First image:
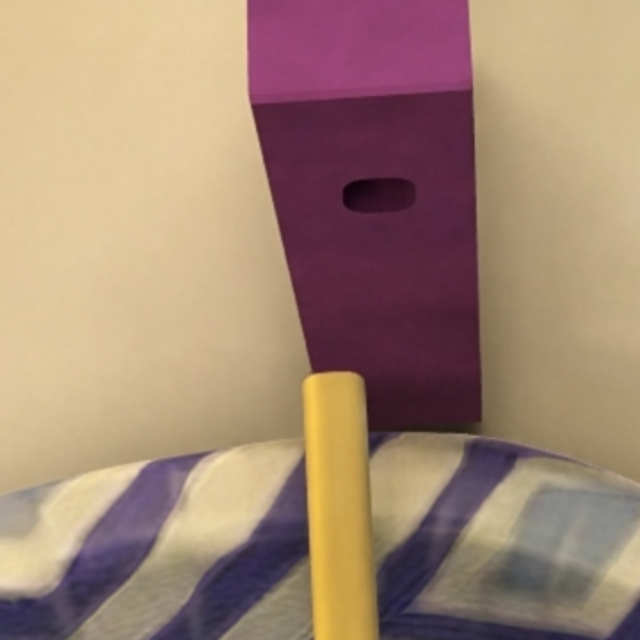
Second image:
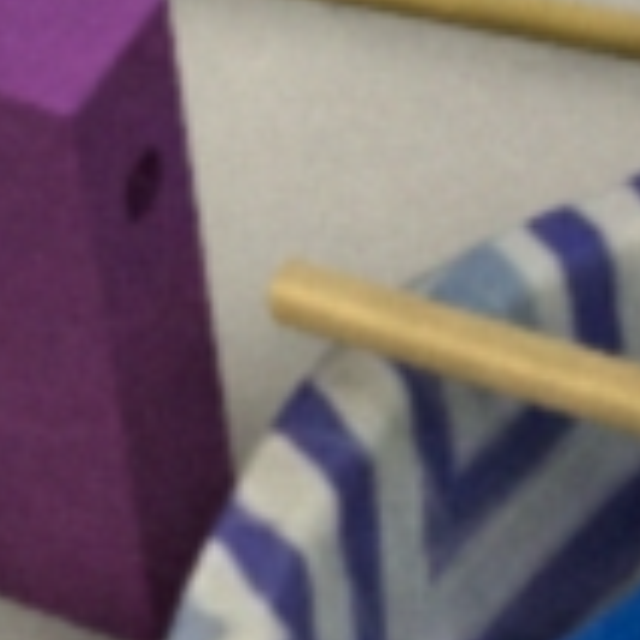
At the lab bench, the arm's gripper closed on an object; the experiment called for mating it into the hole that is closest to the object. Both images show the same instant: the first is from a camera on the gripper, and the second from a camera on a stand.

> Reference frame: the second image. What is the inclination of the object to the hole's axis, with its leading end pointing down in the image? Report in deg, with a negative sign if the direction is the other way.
0.9

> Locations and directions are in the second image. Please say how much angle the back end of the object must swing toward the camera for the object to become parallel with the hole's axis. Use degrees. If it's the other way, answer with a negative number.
0.7

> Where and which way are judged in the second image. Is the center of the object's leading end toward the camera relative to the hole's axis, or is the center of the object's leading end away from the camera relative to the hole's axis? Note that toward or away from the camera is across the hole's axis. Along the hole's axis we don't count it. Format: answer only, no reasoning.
Toward

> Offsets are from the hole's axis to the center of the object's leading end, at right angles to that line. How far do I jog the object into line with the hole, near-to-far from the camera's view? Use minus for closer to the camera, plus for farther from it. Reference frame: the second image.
+1 mm
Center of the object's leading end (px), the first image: (333, 382)
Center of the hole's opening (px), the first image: (379, 195)
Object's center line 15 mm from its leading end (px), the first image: (342, 558)
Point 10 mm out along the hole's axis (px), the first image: (383, 306)
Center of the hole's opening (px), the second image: (143, 185)
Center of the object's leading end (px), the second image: (280, 288)
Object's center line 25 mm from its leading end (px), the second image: (549, 372)
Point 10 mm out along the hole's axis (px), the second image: (244, 218)
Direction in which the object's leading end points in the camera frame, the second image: [-0.89, -0.24, 0.40]
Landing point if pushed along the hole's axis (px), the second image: (121, 236)
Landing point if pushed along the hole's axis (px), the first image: (328, 210)
